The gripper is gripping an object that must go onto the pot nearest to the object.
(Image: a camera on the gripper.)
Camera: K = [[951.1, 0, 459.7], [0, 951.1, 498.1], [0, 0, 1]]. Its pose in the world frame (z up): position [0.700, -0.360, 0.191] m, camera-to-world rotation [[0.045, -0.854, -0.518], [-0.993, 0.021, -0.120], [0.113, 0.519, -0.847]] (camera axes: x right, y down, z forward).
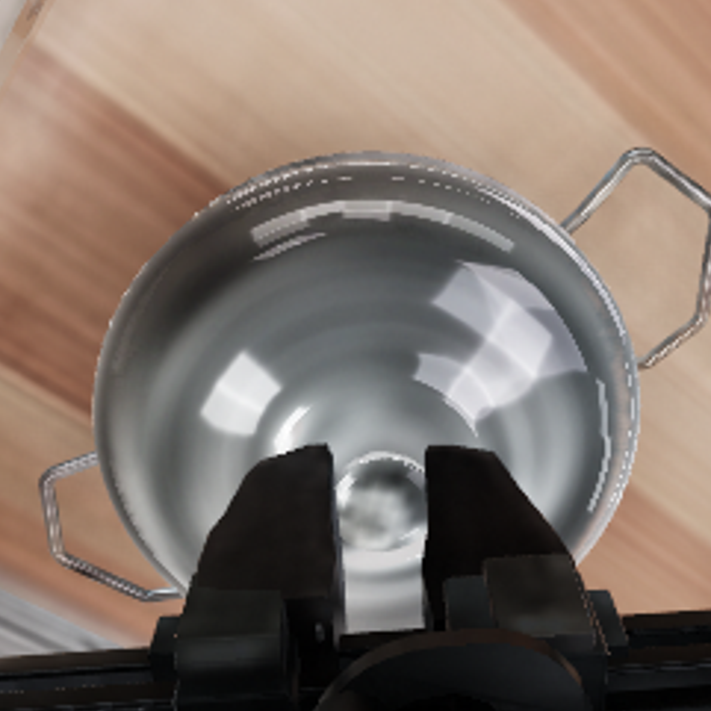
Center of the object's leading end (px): [376, 441]
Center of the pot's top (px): [378, 416]
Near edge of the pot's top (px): [355, 150]
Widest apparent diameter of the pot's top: 512 px
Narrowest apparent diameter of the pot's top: 462 px
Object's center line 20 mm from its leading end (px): [383, 498]
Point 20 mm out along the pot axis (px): [383, 469]
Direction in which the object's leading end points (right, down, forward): [-0.13, -0.49, 0.86]
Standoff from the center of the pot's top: 16.7 mm
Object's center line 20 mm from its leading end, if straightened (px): [381, 502]
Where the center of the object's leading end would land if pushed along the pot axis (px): [373, 398]
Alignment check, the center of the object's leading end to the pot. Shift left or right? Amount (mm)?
Right, 0.7 mm
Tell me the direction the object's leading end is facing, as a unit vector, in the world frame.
[-0.03, 0.01, -1.00]
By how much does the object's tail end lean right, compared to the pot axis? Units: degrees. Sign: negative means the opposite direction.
1
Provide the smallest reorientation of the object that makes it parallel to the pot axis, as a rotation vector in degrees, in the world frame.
[-1, -2, 0]
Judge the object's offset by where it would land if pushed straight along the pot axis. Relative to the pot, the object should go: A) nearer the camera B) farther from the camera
B
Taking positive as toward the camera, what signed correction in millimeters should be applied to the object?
-3.8 mm
